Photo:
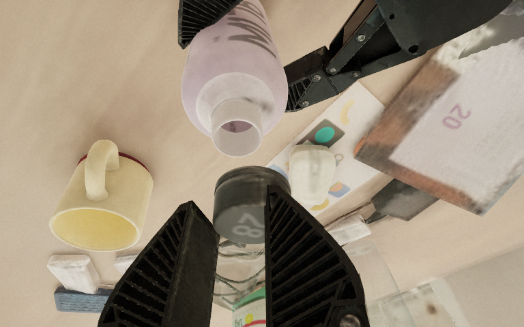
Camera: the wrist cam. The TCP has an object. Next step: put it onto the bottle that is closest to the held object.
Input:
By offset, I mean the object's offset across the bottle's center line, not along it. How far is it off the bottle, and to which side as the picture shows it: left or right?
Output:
5.3 mm to the right
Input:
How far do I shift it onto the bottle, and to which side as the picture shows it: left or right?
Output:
5.3 mm to the left
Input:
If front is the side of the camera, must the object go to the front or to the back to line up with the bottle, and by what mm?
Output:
To the front, 2.3 mm.
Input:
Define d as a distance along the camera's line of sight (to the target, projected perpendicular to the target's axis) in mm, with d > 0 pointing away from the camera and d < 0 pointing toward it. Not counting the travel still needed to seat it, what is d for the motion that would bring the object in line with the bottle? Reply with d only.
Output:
-2.3
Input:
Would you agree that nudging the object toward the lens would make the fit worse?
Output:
No
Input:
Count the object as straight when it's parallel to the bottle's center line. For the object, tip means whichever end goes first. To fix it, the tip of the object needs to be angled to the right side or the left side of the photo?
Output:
It needs to be angled to the left side.
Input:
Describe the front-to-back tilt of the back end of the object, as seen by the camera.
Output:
Leaning away from the camera
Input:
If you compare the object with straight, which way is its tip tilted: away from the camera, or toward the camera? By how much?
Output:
Toward the camera, 4 degrees
